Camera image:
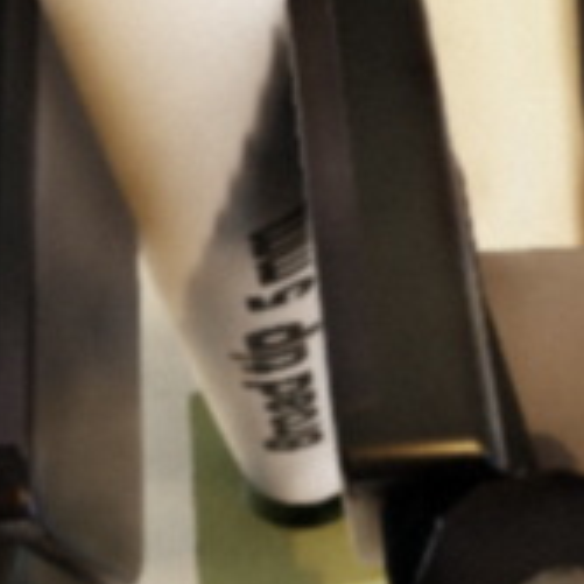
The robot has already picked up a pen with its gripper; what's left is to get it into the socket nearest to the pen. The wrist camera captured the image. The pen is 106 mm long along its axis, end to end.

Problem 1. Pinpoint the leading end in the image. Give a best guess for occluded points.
[301, 439]
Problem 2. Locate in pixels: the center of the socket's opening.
[307, 472]
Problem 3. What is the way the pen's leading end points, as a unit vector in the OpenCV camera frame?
[0.10, 0.39, 0.92]
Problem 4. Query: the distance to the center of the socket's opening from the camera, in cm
14.1 cm
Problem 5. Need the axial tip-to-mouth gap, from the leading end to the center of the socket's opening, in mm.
6 mm
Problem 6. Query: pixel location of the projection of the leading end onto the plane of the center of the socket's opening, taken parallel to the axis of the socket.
[309, 468]
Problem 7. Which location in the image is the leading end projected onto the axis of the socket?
[299, 443]
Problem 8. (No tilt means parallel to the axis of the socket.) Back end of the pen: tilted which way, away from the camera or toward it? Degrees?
Toward the camera, 22.8°
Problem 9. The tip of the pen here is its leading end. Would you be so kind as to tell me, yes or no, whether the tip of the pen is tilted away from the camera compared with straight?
Yes
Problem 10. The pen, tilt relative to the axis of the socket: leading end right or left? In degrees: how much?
left, 0.5°
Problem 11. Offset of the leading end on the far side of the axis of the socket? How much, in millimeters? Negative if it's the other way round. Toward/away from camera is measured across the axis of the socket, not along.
1
